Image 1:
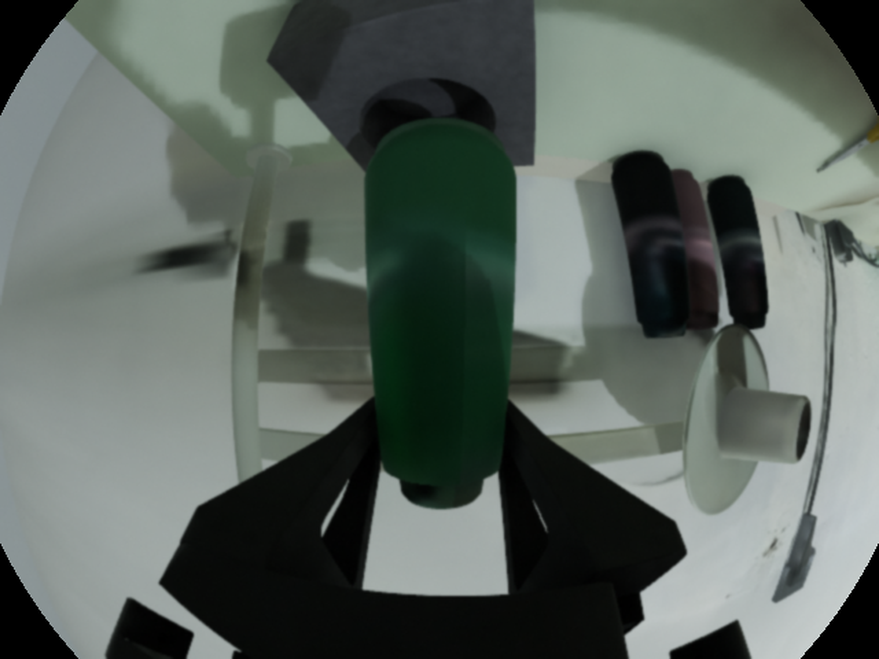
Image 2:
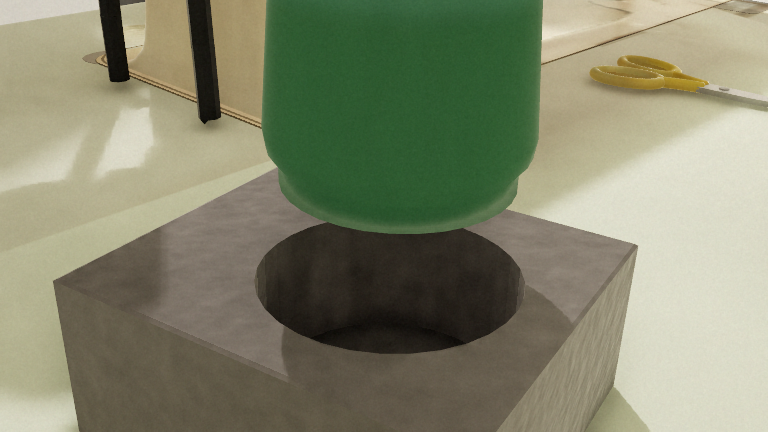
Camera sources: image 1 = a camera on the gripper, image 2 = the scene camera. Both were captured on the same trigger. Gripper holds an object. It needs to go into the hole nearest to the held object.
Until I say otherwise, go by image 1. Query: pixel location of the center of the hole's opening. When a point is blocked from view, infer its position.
(427, 126)
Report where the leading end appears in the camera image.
(440, 158)
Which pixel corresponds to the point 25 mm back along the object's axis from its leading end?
(440, 217)
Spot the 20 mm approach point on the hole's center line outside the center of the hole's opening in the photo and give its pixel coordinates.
(427, 164)
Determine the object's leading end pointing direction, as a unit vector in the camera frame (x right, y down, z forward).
[0.00, -1.00, 0.09]
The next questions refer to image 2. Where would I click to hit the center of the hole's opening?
(389, 274)
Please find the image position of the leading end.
(398, 178)
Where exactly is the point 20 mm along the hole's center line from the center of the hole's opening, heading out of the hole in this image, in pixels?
(392, 187)
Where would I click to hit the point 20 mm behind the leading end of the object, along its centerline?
(401, 84)
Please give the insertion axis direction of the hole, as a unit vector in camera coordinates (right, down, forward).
[-0.02, 0.90, 0.44]
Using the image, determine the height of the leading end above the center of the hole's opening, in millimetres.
19.5
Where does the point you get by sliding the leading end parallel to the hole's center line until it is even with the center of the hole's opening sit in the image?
(395, 261)
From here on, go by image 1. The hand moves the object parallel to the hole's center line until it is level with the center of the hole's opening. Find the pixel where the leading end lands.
(439, 121)
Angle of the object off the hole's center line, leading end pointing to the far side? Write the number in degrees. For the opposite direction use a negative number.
-1
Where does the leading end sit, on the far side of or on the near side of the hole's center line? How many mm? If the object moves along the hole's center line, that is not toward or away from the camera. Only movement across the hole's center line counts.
3.4 mm to the near side
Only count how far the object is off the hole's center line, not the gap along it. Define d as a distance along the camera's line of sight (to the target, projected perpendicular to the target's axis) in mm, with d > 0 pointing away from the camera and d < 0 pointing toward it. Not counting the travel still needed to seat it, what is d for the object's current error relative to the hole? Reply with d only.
-3.4
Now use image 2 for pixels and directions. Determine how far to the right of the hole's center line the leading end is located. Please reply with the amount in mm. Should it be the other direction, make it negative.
+1.1
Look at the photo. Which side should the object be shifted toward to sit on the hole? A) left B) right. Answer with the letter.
A
